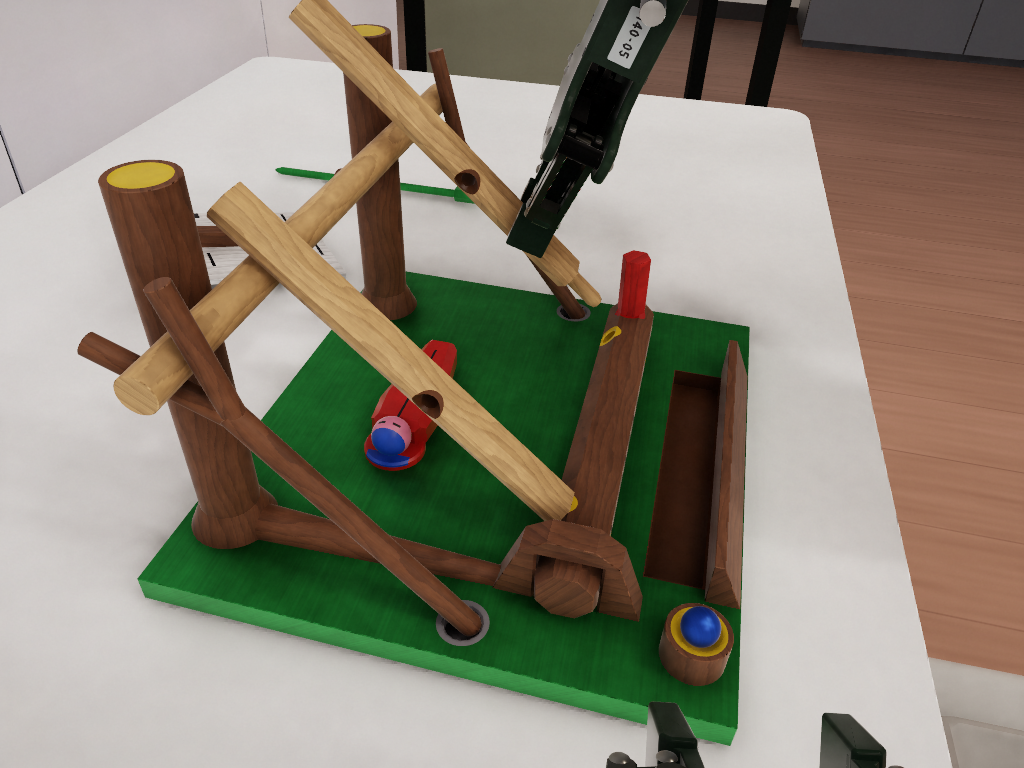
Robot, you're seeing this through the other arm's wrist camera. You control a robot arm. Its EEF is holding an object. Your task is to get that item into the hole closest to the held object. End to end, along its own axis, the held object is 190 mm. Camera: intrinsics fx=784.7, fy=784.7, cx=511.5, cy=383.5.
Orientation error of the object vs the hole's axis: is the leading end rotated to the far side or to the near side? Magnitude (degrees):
8 deg to the far side
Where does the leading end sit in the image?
[597, 302]
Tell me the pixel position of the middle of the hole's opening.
[608, 336]
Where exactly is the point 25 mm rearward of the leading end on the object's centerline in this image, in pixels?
[565, 270]
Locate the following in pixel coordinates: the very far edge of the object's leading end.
[595, 300]
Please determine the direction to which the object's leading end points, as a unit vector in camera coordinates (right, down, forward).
[0.68, 0.60, 0.42]
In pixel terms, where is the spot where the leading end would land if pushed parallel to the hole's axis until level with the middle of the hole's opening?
[619, 326]
